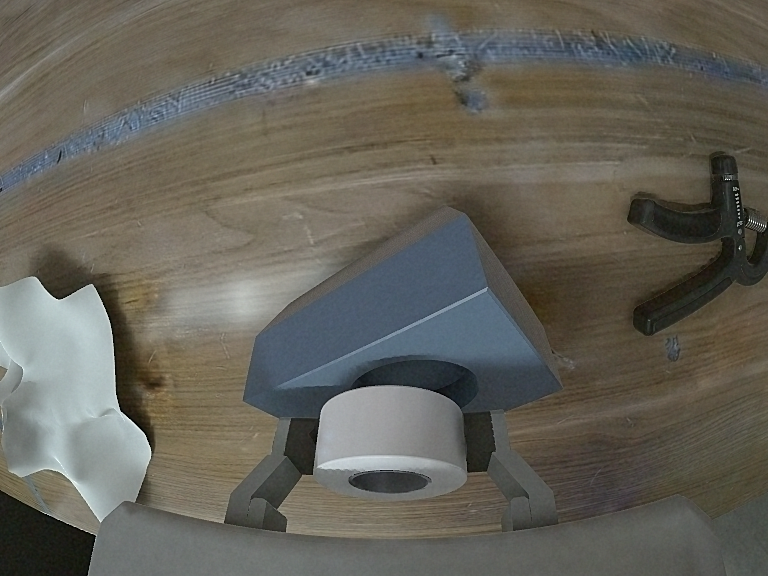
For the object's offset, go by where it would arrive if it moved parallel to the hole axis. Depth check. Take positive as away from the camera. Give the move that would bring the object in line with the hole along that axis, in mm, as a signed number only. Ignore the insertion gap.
+8

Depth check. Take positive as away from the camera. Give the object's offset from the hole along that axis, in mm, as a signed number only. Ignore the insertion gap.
-8

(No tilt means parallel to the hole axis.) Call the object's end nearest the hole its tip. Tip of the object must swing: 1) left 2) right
1

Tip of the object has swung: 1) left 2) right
2

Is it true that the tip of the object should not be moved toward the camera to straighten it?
No

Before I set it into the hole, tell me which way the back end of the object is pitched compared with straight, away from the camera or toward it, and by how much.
Toward the camera by 2°

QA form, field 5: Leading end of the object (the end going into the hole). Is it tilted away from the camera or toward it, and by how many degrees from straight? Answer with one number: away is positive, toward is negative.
2°

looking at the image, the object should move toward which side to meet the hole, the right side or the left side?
the right side

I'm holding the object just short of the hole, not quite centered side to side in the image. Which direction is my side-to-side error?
Leftward.
